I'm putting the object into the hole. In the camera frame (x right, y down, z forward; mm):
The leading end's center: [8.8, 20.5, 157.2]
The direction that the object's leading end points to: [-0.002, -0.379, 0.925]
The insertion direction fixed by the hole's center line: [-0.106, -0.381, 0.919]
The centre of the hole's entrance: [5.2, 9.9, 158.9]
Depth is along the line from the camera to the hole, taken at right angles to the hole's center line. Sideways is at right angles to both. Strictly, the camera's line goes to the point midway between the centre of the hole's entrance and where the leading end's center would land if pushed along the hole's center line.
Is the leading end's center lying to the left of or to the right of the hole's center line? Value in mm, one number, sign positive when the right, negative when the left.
+0.3
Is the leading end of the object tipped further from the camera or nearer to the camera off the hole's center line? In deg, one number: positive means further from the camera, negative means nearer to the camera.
+2
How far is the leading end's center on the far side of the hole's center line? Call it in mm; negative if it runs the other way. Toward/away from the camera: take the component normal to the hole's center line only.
+9.7
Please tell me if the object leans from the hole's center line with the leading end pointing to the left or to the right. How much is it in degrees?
right, 6°
